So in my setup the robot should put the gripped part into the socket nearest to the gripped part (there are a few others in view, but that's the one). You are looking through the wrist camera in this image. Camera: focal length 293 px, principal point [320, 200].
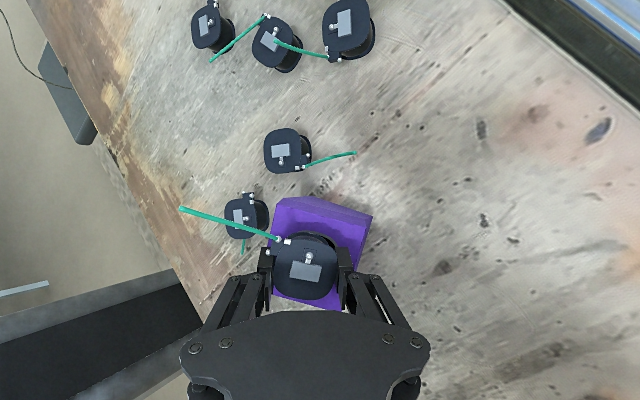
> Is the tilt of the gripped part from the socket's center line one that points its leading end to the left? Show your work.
Leading end at [304, 256]
50 mm back along its center line: [307, 296]
If it were straight, that would be at [289, 297]
The difference has a component of 17.2 px to the right
At about 2.17 px/mm, that's 17.2 / 2.17 = 7.9 mm
Its back end leans asin(7.9 / 50) = 9° that way, so its leading end points to the left
Final answer: yes
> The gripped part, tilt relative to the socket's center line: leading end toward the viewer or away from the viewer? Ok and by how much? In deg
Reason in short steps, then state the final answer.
Leading end at [304, 256]
50 mm back along its center line: [307, 296]
If it were straight, that would be at [289, 297]
The difference has a component of 6.0 px toward the viewer
At about 1.96 px/mm, that's 6.0 / 1.96 = 3.1 mm
Its back end leans asin(3.1 / 50) = 4° that way, so its leading end points away from the viewer
Final answer: away, 4 deg
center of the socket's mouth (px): [311, 257]
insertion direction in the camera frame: [0.09, -0.20, 0.98]
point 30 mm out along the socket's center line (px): [304, 278]
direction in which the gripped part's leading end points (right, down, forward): [-0.08, -0.19, 0.98]
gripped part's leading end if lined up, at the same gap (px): [310, 260]
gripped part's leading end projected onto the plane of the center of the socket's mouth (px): [305, 252]
